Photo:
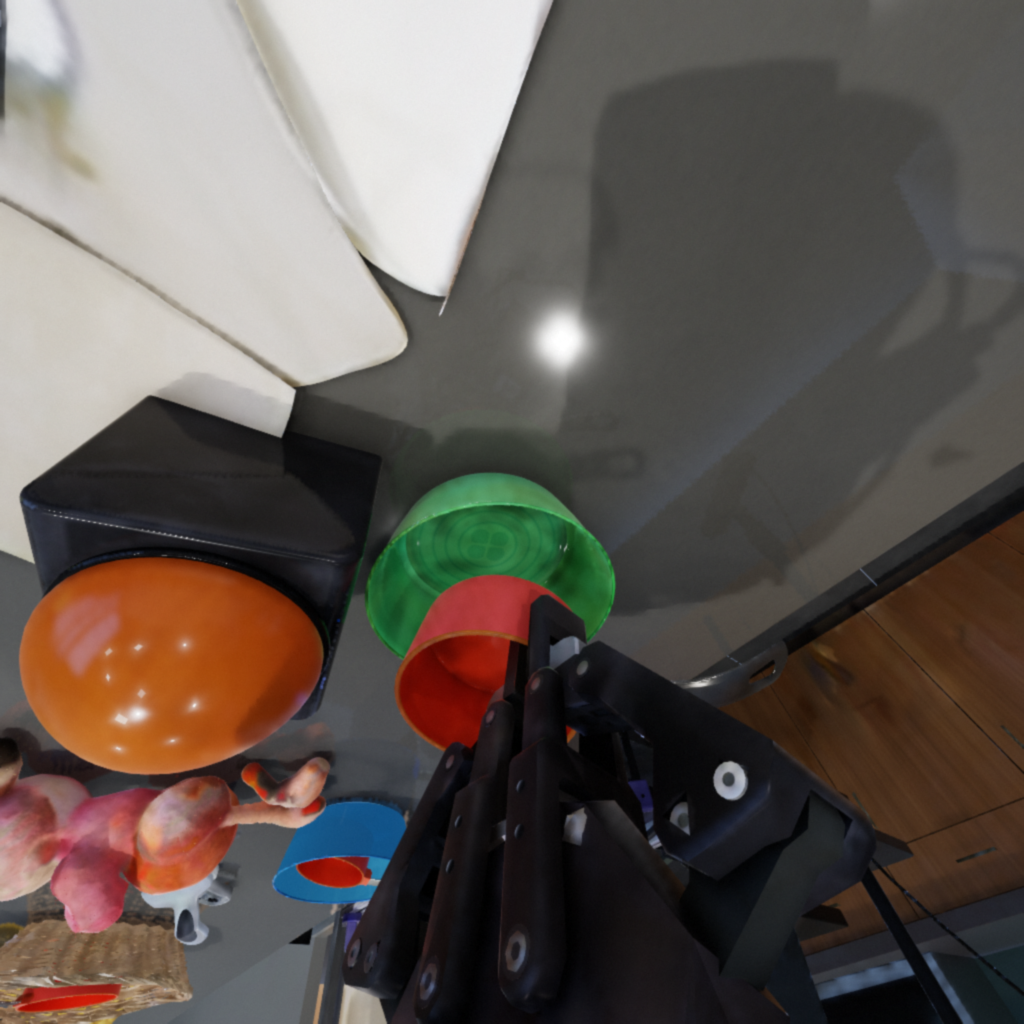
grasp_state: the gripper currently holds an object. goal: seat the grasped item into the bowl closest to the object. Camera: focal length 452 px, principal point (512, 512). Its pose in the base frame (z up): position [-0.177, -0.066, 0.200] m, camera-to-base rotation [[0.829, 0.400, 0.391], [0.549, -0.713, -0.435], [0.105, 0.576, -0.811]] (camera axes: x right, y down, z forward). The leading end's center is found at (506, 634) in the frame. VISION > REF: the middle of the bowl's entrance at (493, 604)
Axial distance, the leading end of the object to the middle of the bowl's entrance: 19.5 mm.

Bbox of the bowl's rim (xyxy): [369, 505, 612, 678]
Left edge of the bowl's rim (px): (371, 619)
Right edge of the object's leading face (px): (584, 638)
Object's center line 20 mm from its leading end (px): (499, 670)
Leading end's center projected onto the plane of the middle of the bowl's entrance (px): (502, 602)
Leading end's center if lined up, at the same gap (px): (497, 637)
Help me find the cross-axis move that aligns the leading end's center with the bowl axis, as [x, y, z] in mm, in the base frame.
[-2.9, -3.4, 0.0]
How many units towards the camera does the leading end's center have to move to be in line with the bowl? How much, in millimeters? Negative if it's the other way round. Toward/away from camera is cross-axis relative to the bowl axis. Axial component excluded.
-1.0
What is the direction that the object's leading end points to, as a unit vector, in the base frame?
[0.27, 0.05, -0.96]
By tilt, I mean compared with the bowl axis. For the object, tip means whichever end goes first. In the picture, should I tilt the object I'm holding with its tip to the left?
Yes
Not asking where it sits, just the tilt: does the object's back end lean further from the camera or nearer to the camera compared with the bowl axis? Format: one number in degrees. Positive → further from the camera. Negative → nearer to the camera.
-7
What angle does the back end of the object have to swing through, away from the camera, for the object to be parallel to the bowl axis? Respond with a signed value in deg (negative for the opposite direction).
7
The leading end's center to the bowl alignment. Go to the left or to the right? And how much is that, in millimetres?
4.4 mm left
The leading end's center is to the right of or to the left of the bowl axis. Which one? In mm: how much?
4.4 mm right
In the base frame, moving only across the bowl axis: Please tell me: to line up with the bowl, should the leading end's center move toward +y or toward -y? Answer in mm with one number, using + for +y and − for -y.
-3.4
